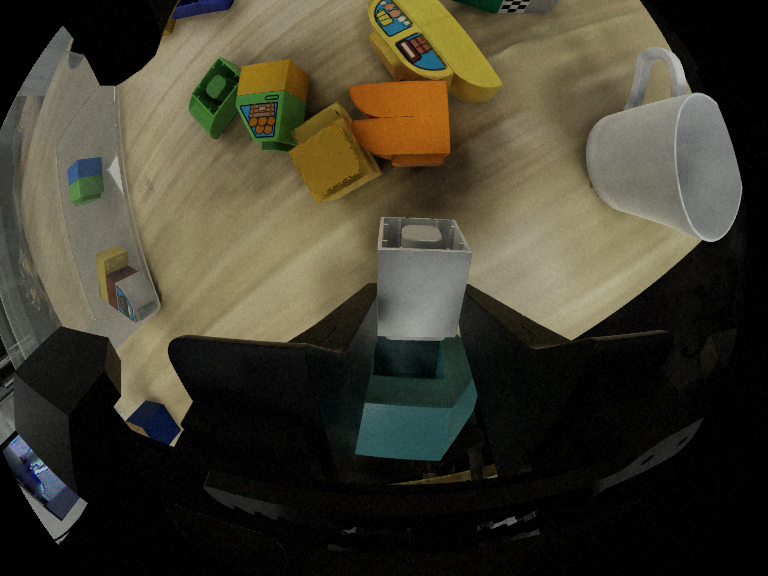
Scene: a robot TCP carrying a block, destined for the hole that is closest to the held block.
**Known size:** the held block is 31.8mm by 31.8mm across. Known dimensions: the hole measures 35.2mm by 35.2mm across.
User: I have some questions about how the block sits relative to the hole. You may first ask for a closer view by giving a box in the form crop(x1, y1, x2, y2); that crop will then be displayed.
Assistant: crop(310, 220, 530, 440)
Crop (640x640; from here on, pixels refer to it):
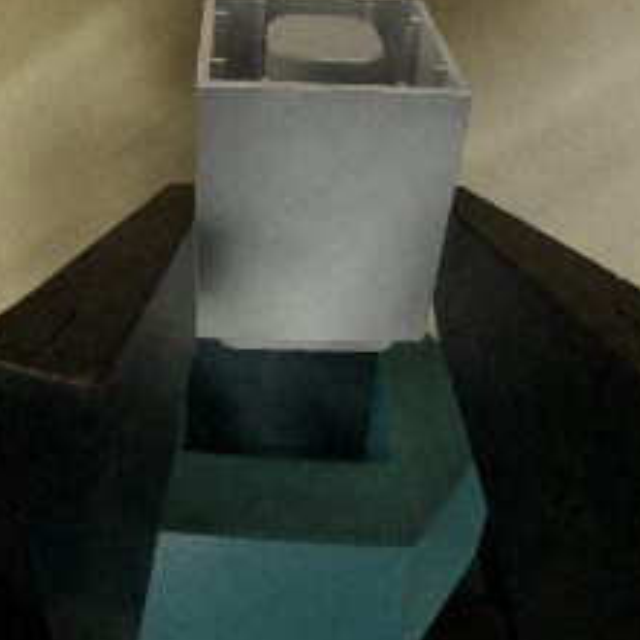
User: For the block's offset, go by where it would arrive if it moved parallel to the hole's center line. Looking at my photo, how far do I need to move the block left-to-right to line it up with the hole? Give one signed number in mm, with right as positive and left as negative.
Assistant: -3.2 mm
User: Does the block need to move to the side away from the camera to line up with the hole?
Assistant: No
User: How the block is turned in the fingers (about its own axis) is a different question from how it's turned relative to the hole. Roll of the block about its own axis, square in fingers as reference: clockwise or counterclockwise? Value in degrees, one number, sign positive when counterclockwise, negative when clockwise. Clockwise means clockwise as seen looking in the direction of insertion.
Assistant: -1
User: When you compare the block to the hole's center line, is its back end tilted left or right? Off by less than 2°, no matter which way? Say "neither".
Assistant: neither
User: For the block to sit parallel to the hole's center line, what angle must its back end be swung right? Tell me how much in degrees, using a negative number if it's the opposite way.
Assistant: -1
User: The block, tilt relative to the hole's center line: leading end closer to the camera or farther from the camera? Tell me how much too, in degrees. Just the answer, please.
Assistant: 12° farther
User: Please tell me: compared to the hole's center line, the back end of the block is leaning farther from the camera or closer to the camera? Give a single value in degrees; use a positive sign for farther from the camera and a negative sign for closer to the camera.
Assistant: -12
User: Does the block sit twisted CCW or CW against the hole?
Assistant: It sits twisted 5° CCW.
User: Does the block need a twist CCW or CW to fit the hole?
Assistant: It needs a 5° twist CW.
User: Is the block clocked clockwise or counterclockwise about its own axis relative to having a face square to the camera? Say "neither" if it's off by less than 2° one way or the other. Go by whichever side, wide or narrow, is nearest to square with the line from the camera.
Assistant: Counterclockwise
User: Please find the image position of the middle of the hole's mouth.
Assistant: (276,389)
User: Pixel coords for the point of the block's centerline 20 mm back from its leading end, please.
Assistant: (313,185)
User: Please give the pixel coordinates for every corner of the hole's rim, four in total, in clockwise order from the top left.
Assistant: (185,328), (379,339), (392,464), (149,447)
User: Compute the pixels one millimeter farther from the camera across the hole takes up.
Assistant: 3.5
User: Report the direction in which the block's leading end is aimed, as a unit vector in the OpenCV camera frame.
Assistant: [-0.01, 0.83, 0.56]
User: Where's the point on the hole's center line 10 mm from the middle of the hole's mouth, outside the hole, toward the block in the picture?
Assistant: (279,336)
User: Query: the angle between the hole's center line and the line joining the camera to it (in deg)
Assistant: 55
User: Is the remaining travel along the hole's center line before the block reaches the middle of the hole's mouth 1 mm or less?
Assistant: No
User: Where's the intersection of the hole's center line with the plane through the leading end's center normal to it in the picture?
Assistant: (281,303)
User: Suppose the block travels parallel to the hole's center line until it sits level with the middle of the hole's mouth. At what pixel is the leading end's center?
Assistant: (297,377)
